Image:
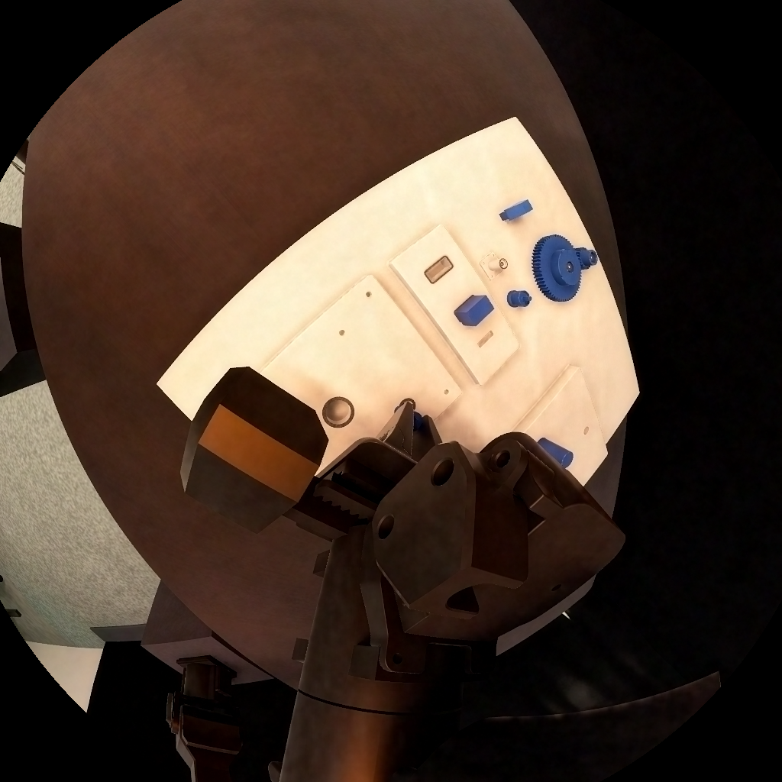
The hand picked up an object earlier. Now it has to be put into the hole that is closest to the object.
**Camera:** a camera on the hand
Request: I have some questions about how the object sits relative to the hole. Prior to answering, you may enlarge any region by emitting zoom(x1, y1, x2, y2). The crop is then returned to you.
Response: zoom(340, 350, 440, 450)
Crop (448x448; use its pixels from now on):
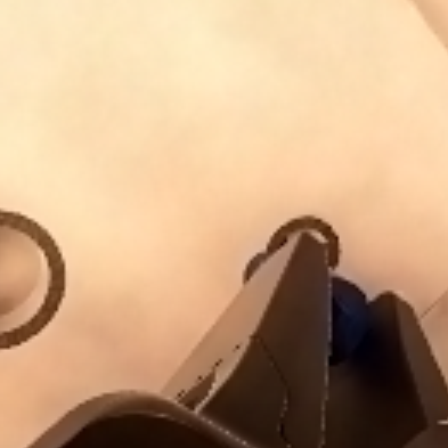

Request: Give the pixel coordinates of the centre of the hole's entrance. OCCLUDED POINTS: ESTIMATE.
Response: (303, 255)

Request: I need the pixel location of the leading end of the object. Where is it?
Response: (267, 275)

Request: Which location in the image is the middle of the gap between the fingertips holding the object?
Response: (322, 281)

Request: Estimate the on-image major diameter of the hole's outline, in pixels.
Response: 56 px

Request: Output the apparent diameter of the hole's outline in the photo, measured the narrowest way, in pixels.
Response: 50 px

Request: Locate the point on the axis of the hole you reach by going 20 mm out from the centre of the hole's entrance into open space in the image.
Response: (351, 293)

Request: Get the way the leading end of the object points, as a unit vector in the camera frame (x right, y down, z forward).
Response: [-0.26, -0.18, 0.95]

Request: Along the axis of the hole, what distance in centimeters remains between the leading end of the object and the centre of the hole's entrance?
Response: 0.40 cm

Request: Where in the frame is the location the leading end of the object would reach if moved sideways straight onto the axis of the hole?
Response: (312, 262)

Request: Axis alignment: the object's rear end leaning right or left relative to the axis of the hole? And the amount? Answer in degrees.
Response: Can't tell exactly from this view: somewhere between 24 deg left and 11 deg right. I'd look again from closer, or from another side.

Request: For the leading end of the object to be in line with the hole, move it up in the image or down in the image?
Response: up

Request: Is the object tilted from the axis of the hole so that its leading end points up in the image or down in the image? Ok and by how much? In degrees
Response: Can't tell exactly from this view: somewhere between 22 deg up and 13 deg down. A closer look or another angle would help.
